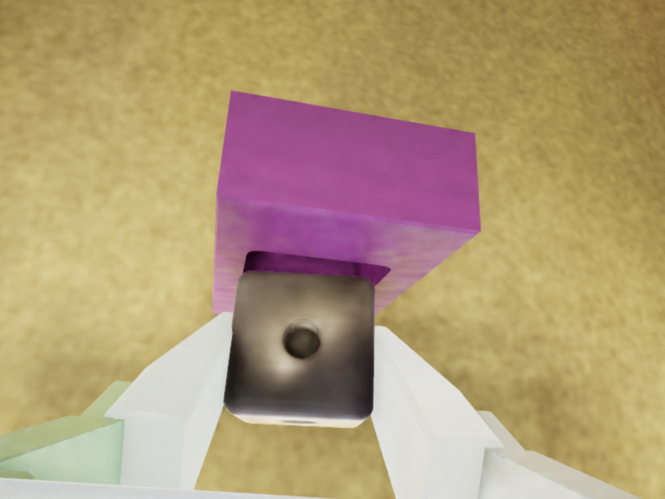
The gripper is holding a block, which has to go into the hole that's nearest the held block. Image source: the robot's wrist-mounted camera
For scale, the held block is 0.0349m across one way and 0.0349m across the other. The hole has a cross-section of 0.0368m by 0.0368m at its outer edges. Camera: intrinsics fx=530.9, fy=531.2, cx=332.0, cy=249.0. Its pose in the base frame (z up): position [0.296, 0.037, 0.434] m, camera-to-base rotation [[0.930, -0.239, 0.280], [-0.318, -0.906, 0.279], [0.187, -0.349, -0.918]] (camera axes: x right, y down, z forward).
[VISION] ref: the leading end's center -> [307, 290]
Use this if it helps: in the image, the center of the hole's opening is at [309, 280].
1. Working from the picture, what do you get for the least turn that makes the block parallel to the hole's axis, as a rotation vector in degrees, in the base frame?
[1, 0, 0]

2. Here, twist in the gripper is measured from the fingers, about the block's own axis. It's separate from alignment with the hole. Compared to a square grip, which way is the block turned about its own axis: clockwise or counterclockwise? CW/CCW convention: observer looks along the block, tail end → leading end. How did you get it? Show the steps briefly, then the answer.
Across its leading end, its midline runs from [246, 287] to [367, 293]
Square in the fingers, that would run from [246, 286] to [367, 295]
So it's rolled about 4° counterclockwise
So: counterclockwise

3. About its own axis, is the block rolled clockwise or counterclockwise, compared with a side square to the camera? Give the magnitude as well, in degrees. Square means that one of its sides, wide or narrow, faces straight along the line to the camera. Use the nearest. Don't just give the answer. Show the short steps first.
Across its leading end, its midline runs from [246, 287] to [367, 293]
Square to the camera, that would run from [246, 287] to [367, 294]
So it's rolled about 2° counterclockwise
So: counterclockwise, 2°

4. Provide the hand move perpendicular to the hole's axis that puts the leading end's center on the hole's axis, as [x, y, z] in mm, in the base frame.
[0.2, -0.1, 1.9]

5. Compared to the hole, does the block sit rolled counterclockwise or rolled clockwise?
counterclockwise
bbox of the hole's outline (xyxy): [238, 249, 394, 303]
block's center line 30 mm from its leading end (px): [300, 402]
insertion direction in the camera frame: [0.05, -0.93, 0.36]
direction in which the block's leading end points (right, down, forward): [0.04, -0.93, 0.37]
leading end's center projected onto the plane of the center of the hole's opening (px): [307, 282]
